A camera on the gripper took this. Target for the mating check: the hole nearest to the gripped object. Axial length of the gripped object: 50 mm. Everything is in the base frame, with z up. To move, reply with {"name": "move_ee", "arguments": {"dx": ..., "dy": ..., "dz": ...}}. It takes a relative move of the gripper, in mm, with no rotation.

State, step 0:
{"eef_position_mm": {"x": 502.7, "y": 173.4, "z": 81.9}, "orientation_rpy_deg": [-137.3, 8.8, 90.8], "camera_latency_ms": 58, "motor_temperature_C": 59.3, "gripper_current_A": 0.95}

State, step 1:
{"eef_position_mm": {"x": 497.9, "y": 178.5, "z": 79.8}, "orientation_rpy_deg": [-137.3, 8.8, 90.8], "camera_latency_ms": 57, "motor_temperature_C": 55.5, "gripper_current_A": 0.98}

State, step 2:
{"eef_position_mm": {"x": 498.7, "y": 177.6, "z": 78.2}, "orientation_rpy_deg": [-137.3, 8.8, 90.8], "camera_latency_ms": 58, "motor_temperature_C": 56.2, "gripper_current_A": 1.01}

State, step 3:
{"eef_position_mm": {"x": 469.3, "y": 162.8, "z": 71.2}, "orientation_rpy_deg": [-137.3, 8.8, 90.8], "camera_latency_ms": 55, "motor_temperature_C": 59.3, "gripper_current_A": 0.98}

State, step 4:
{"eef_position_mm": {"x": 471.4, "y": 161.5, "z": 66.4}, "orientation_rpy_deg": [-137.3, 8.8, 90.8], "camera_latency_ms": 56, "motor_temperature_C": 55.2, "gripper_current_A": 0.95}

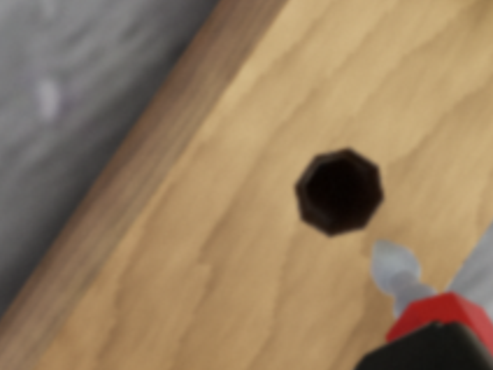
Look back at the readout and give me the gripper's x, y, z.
{"x": 471.4, "y": 161.5, "z": 66.4}
